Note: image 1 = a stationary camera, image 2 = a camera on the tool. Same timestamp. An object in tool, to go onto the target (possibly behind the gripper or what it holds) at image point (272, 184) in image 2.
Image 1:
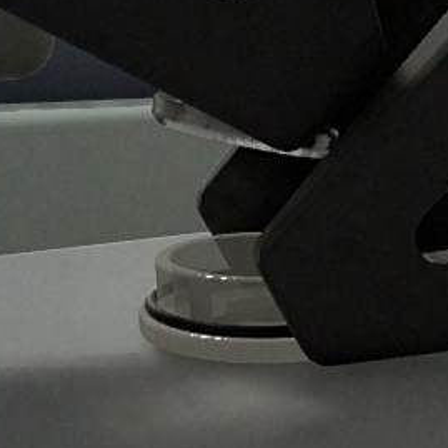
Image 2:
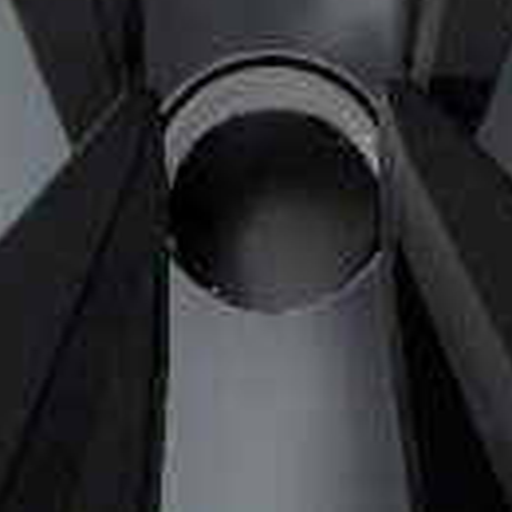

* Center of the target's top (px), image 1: [268, 252]
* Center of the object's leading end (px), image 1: [243, 139]
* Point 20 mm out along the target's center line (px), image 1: [262, 68]
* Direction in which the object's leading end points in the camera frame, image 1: [-0.21, 0.94, 0.28]
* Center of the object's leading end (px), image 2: [274, 213]
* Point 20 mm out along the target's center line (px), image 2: [275, 193]
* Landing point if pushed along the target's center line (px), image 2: [272, 206]
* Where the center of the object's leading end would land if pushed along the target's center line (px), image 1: [248, 254]
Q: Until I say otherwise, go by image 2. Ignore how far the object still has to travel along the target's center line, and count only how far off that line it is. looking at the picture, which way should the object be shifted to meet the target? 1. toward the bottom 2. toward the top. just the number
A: 2
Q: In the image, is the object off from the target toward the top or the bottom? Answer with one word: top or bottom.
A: bottom
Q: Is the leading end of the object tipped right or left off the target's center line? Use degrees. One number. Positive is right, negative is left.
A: 1
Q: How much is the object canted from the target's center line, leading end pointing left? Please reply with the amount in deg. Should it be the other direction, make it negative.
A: -1
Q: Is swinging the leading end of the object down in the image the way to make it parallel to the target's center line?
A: No
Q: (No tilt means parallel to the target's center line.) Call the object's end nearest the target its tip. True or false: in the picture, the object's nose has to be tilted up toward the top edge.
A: True
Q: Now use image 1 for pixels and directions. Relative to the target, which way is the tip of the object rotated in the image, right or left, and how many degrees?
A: Left, 11 degrees
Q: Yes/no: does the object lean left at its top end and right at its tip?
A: no
